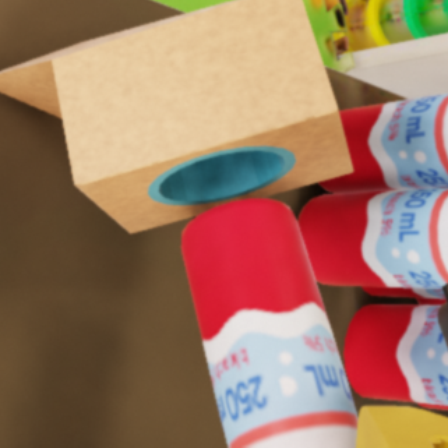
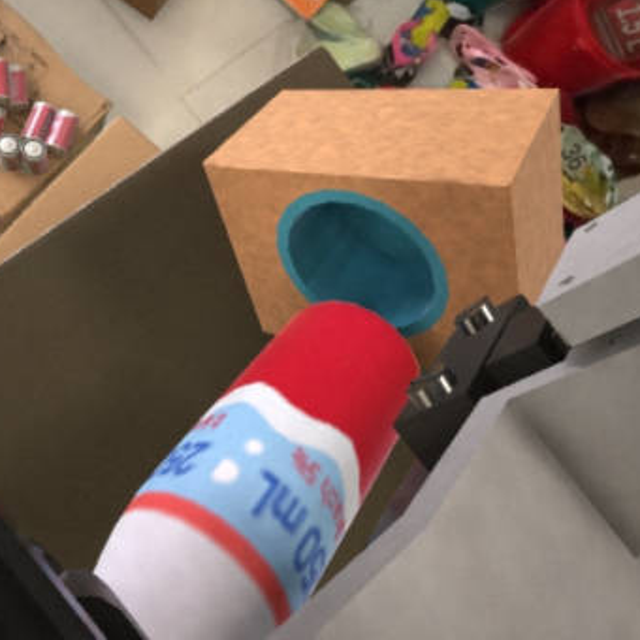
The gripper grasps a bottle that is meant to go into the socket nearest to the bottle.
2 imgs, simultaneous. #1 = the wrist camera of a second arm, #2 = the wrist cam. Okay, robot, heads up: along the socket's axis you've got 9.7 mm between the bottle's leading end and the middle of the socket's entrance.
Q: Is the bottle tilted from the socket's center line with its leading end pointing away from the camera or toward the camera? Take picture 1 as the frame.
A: away

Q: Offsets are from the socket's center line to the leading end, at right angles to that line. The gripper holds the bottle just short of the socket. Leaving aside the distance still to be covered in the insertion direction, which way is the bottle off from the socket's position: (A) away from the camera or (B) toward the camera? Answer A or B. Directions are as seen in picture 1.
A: A

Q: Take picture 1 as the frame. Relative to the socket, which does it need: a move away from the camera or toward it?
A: toward

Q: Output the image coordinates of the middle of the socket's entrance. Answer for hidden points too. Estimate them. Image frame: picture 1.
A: (221, 177)

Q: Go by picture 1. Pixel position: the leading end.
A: (235, 223)

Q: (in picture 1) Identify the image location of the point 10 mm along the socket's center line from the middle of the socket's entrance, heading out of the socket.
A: (228, 202)

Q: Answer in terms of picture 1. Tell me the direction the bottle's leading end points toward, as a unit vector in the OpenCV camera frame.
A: [-0.16, -0.79, 0.60]

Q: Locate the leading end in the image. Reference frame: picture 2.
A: (355, 357)

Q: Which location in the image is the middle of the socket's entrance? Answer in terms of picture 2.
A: (357, 268)

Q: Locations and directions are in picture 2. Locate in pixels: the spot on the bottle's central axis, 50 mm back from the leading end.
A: (273, 471)

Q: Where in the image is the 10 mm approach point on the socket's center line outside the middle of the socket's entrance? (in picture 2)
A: (343, 289)

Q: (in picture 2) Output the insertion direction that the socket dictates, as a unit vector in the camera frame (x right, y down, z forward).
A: [0.48, -0.58, 0.65]

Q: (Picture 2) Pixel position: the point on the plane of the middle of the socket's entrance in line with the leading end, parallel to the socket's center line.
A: (367, 336)

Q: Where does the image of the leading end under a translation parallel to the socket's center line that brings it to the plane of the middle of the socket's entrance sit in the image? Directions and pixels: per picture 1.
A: (229, 199)

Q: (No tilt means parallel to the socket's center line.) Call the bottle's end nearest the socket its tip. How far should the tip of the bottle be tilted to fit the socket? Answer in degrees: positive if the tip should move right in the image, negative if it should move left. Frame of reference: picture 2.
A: -4°

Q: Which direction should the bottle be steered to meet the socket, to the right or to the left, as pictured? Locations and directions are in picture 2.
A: It should be steered to the left.

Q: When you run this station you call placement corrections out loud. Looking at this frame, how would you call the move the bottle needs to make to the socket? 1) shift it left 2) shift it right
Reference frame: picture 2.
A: 1

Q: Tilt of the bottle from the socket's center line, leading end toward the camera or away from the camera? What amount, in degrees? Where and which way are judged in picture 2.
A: away, 8°

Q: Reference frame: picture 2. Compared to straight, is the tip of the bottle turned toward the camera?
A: No
